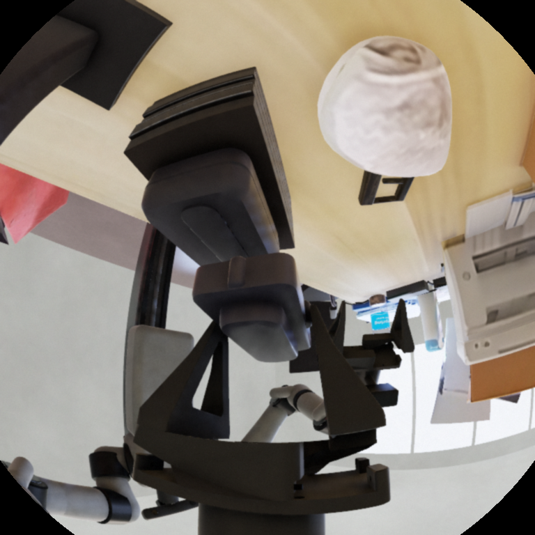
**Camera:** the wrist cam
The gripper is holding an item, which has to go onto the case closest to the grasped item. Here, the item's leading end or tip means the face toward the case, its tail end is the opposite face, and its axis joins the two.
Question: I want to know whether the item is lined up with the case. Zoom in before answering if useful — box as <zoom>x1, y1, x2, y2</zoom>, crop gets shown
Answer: <zoom>110, 150, 370, 410</zoom>
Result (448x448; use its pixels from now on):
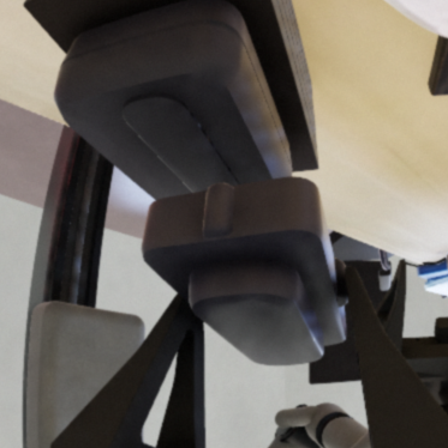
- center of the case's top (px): (199,173)
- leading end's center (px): (268,273)
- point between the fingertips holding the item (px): (268,286)
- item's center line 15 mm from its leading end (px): (268,311)
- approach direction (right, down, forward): [-0.01, -0.92, 0.39]
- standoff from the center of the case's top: 41.0 mm
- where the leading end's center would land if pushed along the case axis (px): (267,172)
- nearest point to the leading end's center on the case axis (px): (193,272)
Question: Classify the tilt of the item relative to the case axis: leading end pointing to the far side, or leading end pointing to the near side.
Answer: far side
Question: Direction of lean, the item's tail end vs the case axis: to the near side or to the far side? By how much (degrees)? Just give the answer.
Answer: 13.8° to the near side
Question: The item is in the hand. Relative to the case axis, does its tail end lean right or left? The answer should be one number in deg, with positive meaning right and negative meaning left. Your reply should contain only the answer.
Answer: -1.1
